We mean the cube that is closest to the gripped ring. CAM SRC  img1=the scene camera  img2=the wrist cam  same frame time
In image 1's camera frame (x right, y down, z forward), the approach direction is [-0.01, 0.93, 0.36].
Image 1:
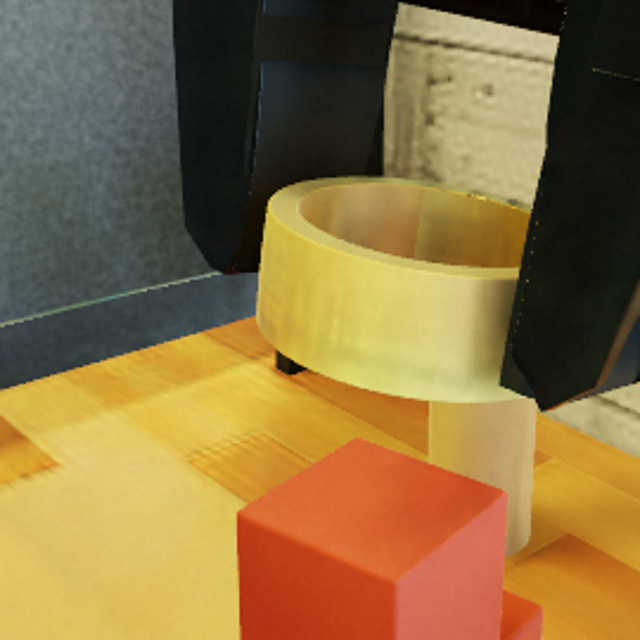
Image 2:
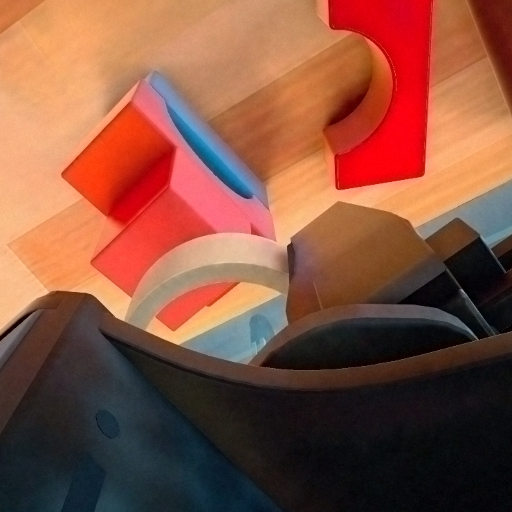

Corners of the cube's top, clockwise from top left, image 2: (87, 264), (169, 185), (255, 267), (173, 334)
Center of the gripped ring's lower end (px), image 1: (417, 332)
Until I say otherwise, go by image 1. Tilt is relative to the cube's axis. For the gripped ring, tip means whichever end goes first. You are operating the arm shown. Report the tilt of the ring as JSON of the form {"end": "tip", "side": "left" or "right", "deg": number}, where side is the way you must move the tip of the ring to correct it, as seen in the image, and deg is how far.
{"end": "tip", "side": "right", "deg": 8}
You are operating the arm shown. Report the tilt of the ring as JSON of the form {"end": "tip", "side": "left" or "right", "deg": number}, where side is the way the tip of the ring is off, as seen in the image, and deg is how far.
{"end": "tip", "side": "left", "deg": 8}
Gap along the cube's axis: 32.3 mm
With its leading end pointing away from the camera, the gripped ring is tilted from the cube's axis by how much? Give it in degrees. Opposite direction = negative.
-1
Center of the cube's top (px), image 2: (171, 265)
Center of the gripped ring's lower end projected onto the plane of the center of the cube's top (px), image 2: (228, 253)
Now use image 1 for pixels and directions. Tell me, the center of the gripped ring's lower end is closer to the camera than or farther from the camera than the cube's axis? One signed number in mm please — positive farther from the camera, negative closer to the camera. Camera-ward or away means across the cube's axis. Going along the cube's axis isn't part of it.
-13.2
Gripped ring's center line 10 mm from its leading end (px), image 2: (231, 355)
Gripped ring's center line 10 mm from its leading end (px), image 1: (429, 258)
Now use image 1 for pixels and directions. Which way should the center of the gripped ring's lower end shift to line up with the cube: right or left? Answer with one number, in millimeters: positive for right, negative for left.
-5.8
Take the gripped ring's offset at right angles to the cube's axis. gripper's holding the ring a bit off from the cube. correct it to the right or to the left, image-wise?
to the left
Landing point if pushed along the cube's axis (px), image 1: (415, 549)
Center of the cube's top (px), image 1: (374, 499)
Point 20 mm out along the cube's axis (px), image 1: (373, 376)
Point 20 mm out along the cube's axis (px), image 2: (165, 310)
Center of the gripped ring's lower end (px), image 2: (230, 330)
